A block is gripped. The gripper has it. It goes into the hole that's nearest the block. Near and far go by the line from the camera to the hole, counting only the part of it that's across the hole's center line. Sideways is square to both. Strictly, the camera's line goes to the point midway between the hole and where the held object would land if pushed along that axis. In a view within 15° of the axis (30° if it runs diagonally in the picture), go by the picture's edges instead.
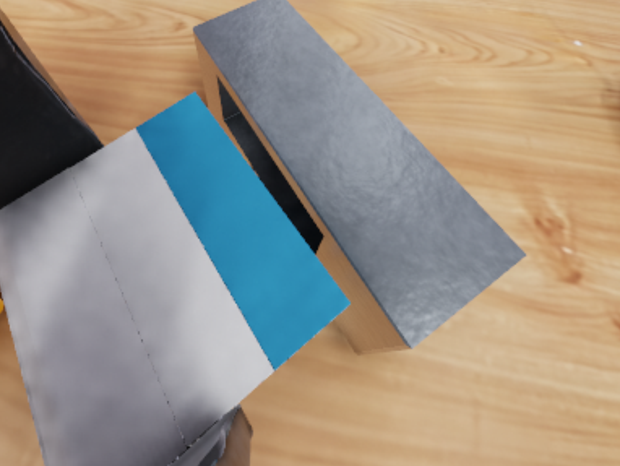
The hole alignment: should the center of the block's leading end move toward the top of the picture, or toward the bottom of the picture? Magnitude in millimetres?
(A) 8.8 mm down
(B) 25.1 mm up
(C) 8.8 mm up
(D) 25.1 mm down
C
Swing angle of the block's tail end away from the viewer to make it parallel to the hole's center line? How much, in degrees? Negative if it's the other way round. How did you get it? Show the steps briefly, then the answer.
If it were straight, the block would be seen about 80° from end-on
It's seen about 83° from end-on
Its tail end leans 83 - 80 = 3° away from the viewer, so its leading end points toward the viewer
Answer: -3
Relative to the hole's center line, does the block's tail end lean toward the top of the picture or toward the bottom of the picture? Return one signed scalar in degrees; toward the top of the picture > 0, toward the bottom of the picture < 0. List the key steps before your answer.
Leading end at [263, 198]
50 mm back along its center line: [96, 321]
If it were straight, that would be at [85, 304]
The difference has a component of 21.1 px toward the bottom of the picture
At about 4.43 px/mm, that's 21.1 / 4.43 = 4.8 mm
Its tail end leans asin(4.8 / 50) = 6° that way, so its leading end points toward the top of the picture
Answer: -6
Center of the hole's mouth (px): [262, 165]
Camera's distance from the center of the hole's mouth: 14.5 cm
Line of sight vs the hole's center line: 78°
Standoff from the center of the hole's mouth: 10.6 mm
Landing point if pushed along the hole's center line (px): [295, 179]
